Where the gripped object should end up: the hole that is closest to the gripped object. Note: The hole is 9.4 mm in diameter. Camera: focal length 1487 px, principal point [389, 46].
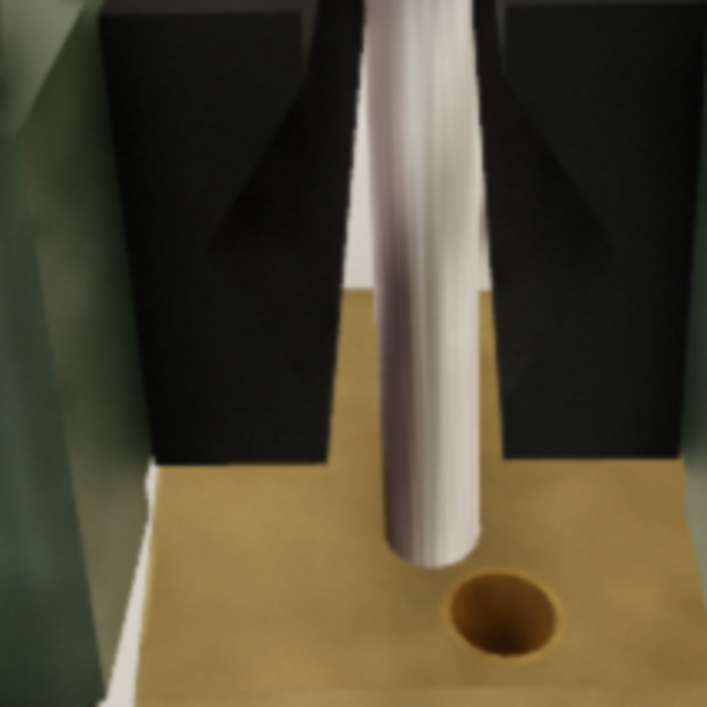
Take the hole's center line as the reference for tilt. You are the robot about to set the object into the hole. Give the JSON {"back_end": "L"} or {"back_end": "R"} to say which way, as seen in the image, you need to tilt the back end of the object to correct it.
{"back_end": "R"}
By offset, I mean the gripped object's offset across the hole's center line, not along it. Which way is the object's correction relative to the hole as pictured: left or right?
Right
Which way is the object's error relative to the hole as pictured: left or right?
Left
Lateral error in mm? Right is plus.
-7.0 mm
